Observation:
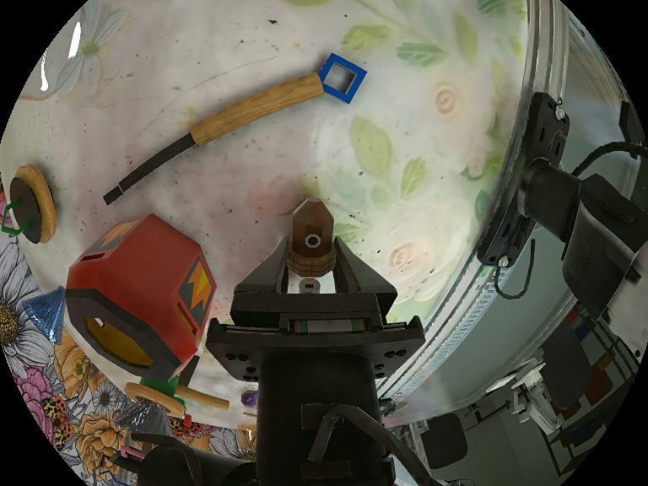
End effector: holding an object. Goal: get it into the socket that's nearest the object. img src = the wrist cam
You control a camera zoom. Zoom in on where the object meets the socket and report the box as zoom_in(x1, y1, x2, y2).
zoom_in(250, 230, 350, 330)
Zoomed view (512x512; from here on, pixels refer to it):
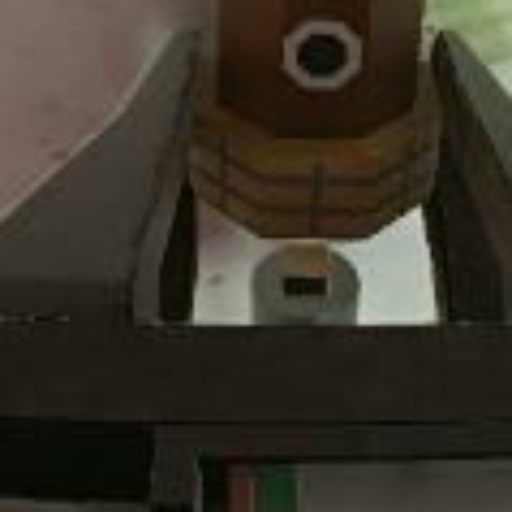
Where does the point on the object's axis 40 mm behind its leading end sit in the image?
(317, 43)
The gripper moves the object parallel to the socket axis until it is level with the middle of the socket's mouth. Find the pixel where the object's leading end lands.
(304, 303)
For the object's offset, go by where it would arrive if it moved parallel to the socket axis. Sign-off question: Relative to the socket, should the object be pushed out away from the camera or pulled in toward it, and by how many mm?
Out away from the camera, 5.5 mm
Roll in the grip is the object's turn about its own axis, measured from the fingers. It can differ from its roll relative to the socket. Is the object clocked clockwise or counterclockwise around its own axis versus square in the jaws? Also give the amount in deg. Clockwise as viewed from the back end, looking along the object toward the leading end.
Can't tell exactly from this view: probably between 17° clockwise and 20° counterclockwise. I'd look again from closer, or from another side.
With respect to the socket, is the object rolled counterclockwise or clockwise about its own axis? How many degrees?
Hard to tell from this view: somewhere between 15° clockwise and 21° counterclockwise. A closer look or another angle would help.
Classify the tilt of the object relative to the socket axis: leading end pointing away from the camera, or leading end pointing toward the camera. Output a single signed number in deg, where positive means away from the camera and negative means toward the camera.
-2
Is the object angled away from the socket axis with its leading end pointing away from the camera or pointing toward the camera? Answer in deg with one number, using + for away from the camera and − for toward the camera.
-2
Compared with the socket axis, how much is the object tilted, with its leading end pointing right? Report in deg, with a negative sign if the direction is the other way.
-1
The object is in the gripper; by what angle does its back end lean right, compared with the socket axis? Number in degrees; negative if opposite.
+1
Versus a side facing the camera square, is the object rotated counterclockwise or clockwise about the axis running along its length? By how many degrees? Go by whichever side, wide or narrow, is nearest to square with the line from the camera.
Hard to tell from this view: somewhere between 18° clockwise and 18° counterclockwise. I'd look again from closer, or from another side.
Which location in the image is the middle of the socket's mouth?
(305, 280)
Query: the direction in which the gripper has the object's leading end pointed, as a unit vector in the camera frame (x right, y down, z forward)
[-0.07, 0.87, 0.49]
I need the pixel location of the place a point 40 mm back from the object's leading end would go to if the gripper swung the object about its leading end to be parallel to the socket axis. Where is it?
(314, 48)
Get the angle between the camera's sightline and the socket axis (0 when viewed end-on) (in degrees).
48°
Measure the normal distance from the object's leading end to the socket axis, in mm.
5.5 mm
